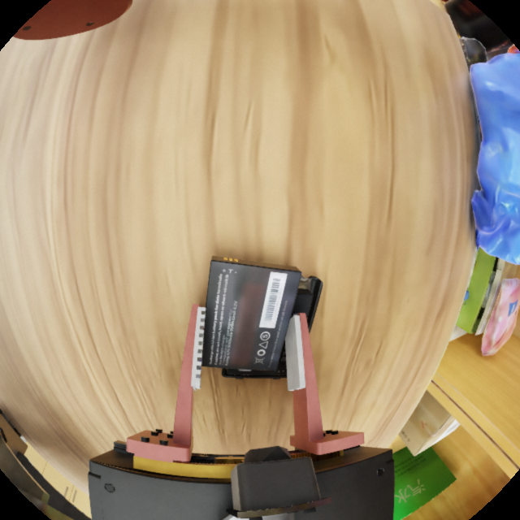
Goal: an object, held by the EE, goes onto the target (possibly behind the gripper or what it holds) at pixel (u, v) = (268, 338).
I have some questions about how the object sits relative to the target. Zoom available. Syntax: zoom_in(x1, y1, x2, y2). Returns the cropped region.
zoom_in(80, 180, 330, 430)
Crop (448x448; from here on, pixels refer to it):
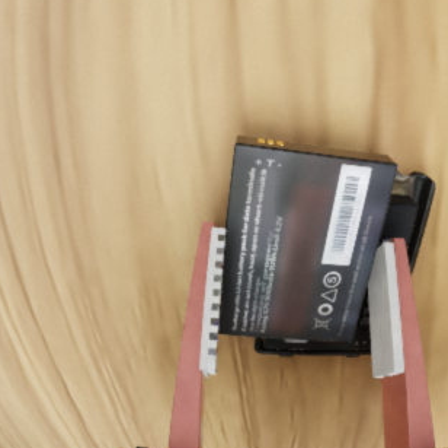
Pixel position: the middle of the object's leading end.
[297, 243]
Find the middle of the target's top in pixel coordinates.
[338, 284]
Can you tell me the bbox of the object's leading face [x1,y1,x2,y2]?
[218, 134, 388, 324]
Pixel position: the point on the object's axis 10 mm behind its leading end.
[300, 258]
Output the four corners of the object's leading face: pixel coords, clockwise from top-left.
[236, 134], [388, 154], [346, 324], [218, 316]
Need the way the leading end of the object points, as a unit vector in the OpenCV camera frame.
[-0.16, -0.26, 0.95]
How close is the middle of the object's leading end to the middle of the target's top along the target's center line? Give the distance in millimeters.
5 mm
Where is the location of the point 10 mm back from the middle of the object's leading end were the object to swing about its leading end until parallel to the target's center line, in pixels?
[301, 258]
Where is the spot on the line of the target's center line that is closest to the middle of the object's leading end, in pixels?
[340, 291]
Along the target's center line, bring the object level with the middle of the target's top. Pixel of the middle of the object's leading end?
[296, 236]
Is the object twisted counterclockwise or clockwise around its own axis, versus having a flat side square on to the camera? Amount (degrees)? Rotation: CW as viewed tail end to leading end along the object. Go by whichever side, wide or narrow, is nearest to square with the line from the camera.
clockwise, 19°
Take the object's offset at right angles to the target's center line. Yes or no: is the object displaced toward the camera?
Yes
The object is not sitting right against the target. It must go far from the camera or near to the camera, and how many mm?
Far from the camera, by 25 mm.
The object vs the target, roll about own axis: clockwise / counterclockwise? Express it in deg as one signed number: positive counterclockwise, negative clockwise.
-1
